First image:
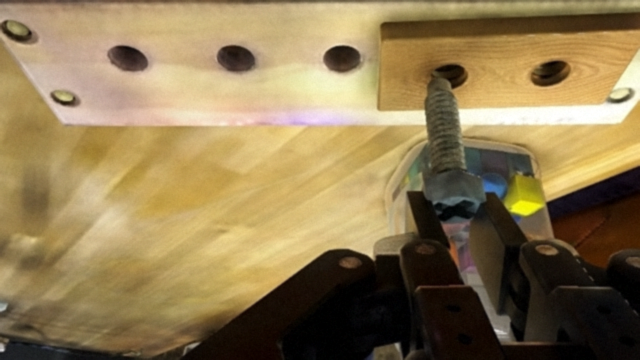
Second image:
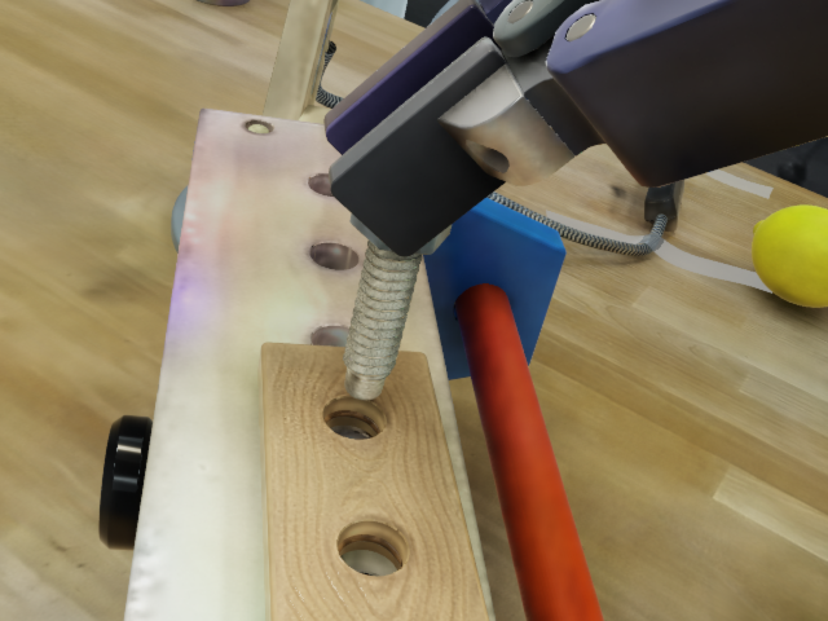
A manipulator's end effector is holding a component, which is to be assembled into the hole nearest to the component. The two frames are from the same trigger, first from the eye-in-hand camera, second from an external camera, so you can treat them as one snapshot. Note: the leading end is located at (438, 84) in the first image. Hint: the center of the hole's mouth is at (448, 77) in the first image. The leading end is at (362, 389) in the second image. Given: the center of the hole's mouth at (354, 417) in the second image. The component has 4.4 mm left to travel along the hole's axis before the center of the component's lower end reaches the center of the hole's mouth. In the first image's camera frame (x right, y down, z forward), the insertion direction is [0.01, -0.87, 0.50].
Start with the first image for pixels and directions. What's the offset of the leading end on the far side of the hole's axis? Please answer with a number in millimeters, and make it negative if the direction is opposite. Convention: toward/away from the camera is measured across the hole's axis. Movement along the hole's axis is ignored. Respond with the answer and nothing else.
-2
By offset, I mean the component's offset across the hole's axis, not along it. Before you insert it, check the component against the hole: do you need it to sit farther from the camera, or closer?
Farther
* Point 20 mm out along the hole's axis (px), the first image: (455, 122)
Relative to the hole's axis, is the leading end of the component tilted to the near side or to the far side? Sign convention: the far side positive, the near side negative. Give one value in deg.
1.0
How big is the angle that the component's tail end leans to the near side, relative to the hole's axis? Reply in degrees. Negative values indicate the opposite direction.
1.0
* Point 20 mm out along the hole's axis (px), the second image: (369, 345)
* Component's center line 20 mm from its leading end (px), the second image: (379, 316)
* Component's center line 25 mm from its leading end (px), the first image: (445, 142)
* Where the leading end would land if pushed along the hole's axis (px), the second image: (359, 404)
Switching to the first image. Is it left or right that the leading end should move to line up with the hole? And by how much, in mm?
4 mm right
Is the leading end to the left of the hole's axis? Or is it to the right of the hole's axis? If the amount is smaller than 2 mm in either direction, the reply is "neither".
Left
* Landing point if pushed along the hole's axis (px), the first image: (437, 75)
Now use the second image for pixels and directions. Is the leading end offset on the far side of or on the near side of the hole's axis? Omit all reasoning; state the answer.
Far side
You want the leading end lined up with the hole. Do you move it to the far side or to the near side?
Near side
